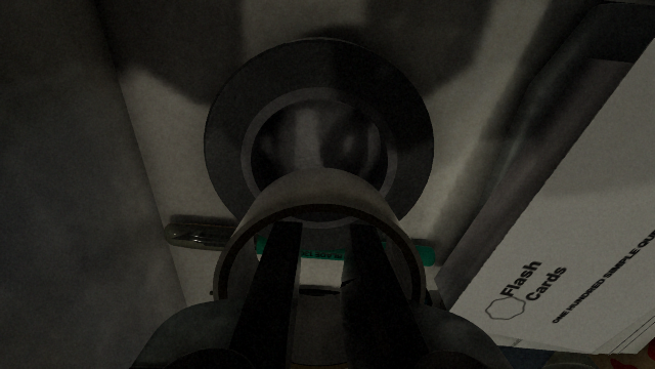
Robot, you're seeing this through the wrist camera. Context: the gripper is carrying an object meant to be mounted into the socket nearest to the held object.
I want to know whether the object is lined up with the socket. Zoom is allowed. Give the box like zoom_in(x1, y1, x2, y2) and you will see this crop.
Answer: zoom_in(110, 39, 440, 369)
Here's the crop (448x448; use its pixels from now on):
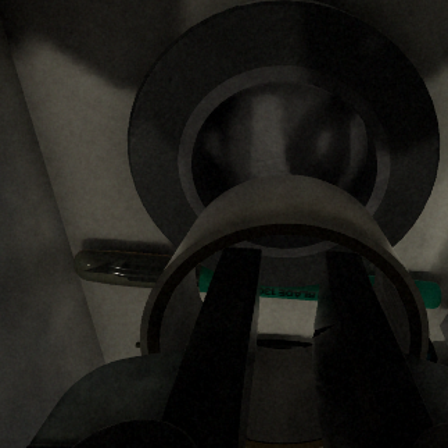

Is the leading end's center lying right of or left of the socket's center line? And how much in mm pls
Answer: right, 0.9 mm

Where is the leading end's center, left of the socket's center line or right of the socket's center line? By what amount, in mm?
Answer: right, 0.9 mm

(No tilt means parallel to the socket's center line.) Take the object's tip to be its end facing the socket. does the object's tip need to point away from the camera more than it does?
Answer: no

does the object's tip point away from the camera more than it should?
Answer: yes

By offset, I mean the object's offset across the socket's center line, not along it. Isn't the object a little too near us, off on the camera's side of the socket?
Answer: No
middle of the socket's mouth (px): (284, 175)
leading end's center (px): (285, 275)
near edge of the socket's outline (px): (286, 81)
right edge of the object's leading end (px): (388, 276)
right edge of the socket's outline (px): (376, 178)
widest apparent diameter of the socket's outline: 186 px
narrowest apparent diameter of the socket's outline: 167 px
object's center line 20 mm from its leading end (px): (286, 337)
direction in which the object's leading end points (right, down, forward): [-0.03, -0.31, 0.95]
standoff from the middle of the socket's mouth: 26.1 mm
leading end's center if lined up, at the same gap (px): (282, 235)
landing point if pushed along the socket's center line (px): (287, 209)
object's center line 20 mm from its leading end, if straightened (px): (284, 357)
